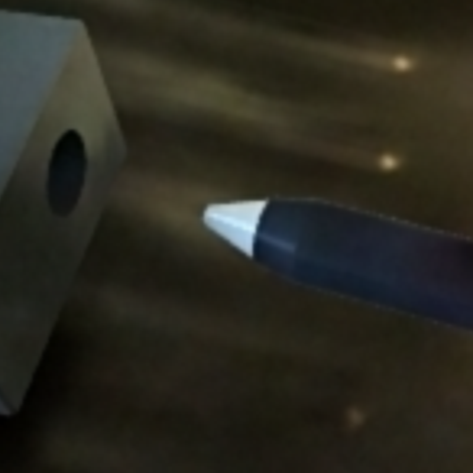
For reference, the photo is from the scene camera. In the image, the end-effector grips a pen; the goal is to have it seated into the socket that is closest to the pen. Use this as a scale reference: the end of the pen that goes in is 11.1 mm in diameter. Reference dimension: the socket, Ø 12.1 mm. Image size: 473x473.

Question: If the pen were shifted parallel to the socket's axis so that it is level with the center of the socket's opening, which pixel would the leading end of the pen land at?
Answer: x=66, y=191

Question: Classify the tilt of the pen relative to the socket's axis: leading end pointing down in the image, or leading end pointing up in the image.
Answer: up

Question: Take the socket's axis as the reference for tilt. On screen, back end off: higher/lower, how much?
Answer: Lower, 5°

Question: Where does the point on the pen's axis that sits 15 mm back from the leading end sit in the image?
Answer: x=314, y=243

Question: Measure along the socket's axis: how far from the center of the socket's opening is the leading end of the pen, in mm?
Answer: 20.1 mm

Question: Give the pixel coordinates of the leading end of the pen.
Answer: x=206, y=214

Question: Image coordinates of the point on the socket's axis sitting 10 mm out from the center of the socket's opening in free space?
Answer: x=135, y=185

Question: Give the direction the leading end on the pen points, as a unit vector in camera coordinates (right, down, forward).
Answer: [-0.93, -0.26, 0.27]

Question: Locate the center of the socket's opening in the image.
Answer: x=67, y=174

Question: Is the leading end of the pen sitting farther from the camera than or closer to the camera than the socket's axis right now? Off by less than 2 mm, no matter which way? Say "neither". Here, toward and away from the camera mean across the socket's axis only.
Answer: neither

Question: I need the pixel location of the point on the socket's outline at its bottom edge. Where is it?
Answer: x=60, y=218
